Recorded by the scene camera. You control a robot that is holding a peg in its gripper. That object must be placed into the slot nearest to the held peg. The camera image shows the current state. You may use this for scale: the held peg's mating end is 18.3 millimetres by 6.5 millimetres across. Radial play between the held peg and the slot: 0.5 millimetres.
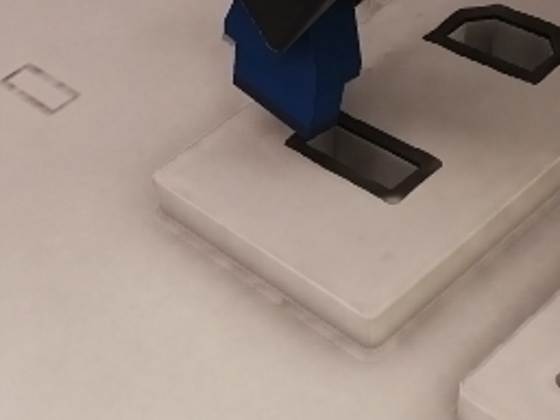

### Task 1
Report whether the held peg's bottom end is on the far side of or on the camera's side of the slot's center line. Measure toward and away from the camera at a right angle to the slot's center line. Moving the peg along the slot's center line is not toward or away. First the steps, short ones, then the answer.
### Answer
Leading end at (283, 103), slot at (360, 152)
Gap along the axis ≈ 7.4 mm
Pushed straight in, it lands at (287, 139)
Its miss has a component of 20.7 px away from the camera
Scale that way ≈ 3.95 px/mm
Offset = 20.7 / 3.95 = 5.2 mm
=> Far side
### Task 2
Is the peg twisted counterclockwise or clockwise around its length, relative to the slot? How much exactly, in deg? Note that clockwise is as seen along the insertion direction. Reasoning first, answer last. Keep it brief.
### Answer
Across its leading end, its midline runs from (246, 75) to (322, 133)
Matched to the slot, that would run from (244, 77) to (325, 131)
So it's rolled about 3° clockwise
=> Clockwise, 3°
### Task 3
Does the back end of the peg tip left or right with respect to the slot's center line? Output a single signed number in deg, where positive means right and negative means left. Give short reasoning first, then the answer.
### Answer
Leading end at (283, 103)
10 mm back along its center line: (290, 51)
If it were straight, that would be at (278, 50)
The difference has a component of 12.1 px right
At about 6.56 px/mm, that's 12.1 / 6.56 = 1.8 mm
Its back end leans asin(1.8 / 10) = 10° that way, so its leading end points left
=> 10
